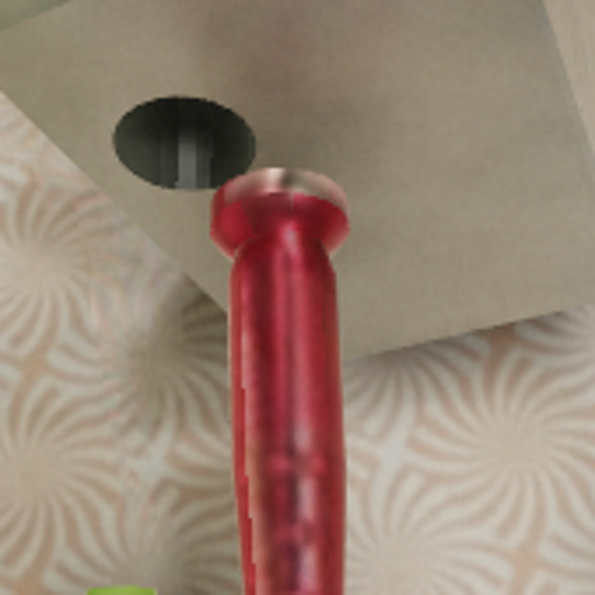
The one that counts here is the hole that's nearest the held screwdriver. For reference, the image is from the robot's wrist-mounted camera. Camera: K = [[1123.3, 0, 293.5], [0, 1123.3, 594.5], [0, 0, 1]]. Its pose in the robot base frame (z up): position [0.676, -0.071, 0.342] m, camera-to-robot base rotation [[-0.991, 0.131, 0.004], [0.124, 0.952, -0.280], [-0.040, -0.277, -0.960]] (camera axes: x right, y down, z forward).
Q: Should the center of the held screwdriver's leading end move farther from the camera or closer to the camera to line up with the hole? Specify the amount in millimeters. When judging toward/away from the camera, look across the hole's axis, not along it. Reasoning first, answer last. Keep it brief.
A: Leading end at [278, 200], hole at [185, 146]
Gap along the axis ≈ 8.1 mm
Pushed straight in, it lands at [277, 129]
Its miss has a component of 19.2 px closer to the camera
Scale that way ≈ 6.66 px/mm
Offset = 19.2 / 6.66 = 2.9 mm
Final answer: 2.9 mm farther
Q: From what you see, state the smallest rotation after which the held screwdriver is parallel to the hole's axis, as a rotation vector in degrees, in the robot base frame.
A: [3, 0, -1]
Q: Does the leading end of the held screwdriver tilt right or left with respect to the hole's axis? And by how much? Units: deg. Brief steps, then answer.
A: Leading end at [278, 200]
30 mm back along its center line: [290, 493]
If it were straight, that would be at [282, 488]
The difference has a component of 8.8 px right
At about 11.03 px/mm, that's 8.8 / 11.03 = 0.8 mm
Its rear end leans asin(0.8 / 30) = 2° that way, so its leading end points left
Final answer: 2 degrees left
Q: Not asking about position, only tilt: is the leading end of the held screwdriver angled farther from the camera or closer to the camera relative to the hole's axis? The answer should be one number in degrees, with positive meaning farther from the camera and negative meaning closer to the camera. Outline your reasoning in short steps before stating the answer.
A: If it were straight, the held screwdriver would be seen about 55° from end-on
It's seen about 57° from end-on
Its rear end leans 57 - 55 = 2° farther from the camera, so its leading end points closer to the camera
Final answer: -2
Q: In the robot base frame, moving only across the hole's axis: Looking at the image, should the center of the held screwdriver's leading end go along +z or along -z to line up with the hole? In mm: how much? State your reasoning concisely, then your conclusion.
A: Move right ≈ -9.3 mm, along [-0.99, 0.11, -0.10]
Move farther from the camera ≈ 2.9 mm, along [0.09, -0.01, -1.00]
z: -9.3 × -0.1 + 2.9 × -1.0 = -2.0 mm
Final answer: 2.0 mm -z
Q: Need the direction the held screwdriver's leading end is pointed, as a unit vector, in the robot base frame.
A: [-0.09, -0.99, 0.05]
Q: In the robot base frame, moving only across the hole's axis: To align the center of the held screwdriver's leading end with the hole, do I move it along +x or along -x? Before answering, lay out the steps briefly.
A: Move right ≈ -9.3 mm, along [-0.99, 0.11, -0.10]
Move farther from the camera ≈ 2.9 mm, along [0.09, -0.01, -1.00]
x: -9.3 × -0.99 + 2.9 × 0.09 = 9.5 mm
Final answer: +x
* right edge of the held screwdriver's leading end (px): [347, 199]
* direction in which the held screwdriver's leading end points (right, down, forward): [-0.04, -0.97, 0.23]
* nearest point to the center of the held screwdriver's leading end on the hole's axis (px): [184, 215]
